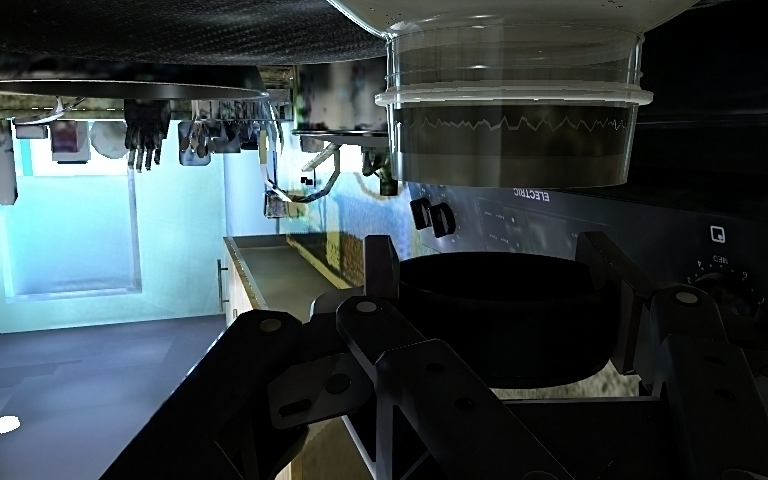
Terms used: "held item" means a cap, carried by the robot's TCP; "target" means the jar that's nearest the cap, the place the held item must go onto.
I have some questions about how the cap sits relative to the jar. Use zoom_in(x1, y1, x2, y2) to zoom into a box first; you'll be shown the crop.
zoom_in(200, 20, 660, 480)
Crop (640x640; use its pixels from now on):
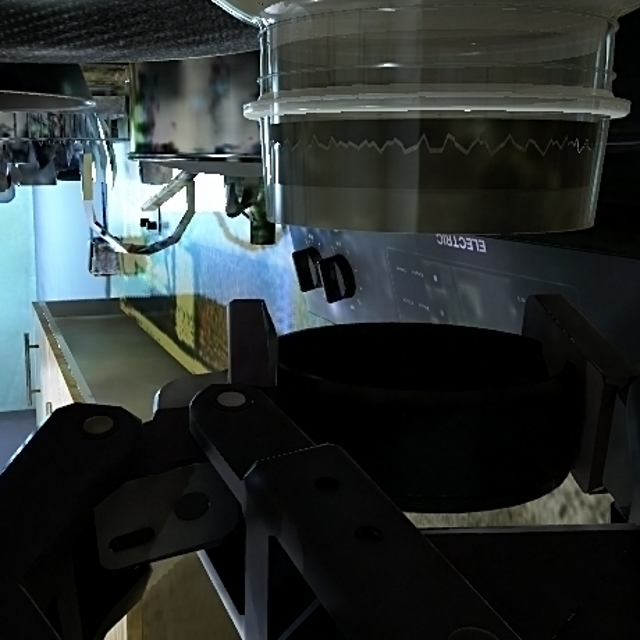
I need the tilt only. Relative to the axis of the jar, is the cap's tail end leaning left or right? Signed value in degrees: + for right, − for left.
0
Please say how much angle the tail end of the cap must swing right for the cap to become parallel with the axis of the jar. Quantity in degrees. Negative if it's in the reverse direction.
0
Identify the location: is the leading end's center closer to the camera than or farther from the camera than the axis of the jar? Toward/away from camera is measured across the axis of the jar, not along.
Farther
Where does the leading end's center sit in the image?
(413, 350)
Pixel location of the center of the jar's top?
(424, 220)
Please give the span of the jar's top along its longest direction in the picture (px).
326
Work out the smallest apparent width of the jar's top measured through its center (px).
24
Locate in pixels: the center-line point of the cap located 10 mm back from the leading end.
(412, 405)
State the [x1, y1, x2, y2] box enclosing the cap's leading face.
[260, 321, 576, 392]
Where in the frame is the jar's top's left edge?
(267, 217)
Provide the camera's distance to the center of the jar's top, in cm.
13.4 cm
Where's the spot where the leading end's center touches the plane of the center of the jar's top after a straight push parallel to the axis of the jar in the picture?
(418, 212)
